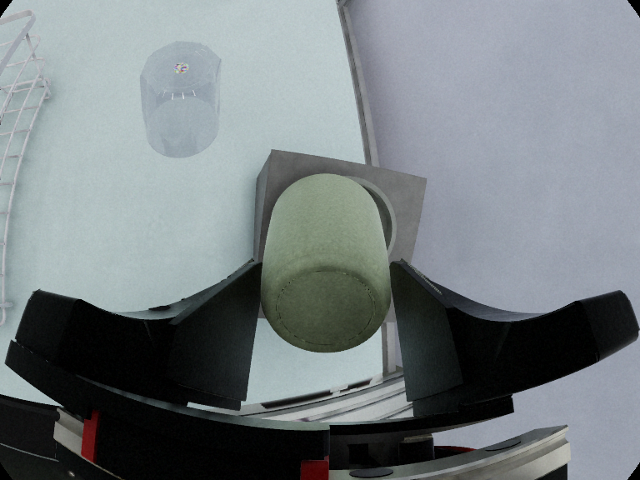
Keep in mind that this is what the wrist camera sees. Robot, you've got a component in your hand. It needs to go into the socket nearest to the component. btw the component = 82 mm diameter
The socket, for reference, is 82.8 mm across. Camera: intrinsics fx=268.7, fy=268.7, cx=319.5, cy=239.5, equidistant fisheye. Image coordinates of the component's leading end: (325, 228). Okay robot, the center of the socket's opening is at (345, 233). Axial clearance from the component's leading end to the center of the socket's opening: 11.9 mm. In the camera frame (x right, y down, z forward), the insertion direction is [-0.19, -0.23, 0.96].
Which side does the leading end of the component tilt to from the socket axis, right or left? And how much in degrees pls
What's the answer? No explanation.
right, 12°
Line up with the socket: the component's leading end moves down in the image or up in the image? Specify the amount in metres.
down, 0.0068 m
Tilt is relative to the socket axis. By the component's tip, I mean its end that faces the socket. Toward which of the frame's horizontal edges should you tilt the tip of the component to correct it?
Toward the bottom edge
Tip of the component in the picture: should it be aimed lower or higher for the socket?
lower
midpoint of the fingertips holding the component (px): (325, 255)
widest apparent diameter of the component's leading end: 109 px
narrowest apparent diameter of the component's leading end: 101 px
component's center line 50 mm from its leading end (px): (325, 261)
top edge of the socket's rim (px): (346, 181)
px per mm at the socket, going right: 1.2
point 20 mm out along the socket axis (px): (353, 238)
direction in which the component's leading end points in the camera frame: [0.02, -0.42, 0.91]
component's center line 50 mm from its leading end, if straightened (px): (343, 244)
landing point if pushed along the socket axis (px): (322, 225)
